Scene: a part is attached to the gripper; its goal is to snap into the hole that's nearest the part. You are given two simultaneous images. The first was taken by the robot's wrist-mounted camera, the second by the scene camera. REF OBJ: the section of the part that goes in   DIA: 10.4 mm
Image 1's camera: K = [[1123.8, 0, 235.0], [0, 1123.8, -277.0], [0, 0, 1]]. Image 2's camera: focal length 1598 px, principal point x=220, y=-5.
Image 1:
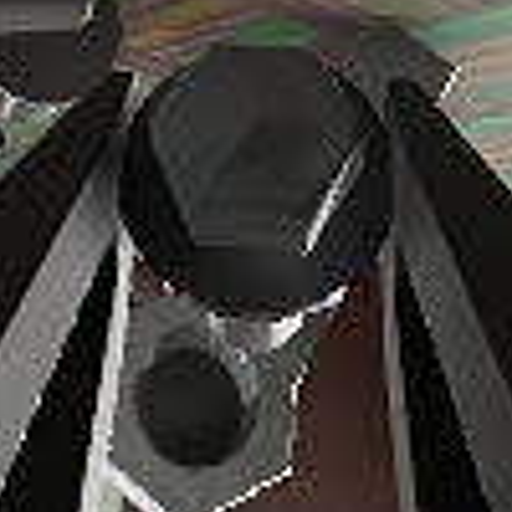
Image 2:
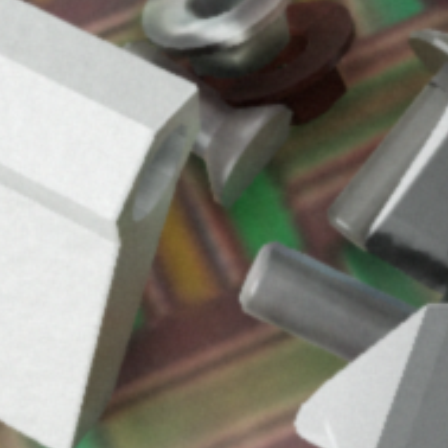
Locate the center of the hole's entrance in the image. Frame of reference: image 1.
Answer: x=198, y=393
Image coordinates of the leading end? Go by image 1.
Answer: x=254, y=304
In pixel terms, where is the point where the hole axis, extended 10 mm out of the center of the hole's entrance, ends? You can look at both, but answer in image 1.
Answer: x=204, y=383
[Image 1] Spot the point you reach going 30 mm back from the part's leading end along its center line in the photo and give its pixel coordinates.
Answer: x=257, y=156
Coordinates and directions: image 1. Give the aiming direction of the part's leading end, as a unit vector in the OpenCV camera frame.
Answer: [0.00, 0.76, 0.64]
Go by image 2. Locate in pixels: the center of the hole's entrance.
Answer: x=160, y=172
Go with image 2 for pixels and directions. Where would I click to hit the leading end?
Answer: x=252, y=272
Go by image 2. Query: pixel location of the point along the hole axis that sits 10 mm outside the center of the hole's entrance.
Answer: x=226, y=206
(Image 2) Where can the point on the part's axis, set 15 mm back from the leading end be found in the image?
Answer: x=353, y=320
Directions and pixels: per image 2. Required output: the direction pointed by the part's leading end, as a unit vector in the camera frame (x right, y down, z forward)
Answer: [-0.90, -0.43, 0.00]
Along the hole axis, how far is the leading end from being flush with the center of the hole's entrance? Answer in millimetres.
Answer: 16 mm
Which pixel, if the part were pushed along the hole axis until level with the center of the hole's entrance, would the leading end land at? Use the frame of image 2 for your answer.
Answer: x=147, y=218
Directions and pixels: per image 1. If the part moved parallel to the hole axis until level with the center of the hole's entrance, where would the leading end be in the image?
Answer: x=239, y=327
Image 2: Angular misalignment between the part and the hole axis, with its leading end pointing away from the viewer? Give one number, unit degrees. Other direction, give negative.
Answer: -15
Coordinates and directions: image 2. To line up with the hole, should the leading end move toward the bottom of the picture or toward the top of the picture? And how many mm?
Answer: up, 6 mm
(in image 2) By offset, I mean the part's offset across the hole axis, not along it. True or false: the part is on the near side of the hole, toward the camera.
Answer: False
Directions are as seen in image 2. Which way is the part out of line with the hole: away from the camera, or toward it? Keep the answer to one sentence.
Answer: It is out of line away from the camera.
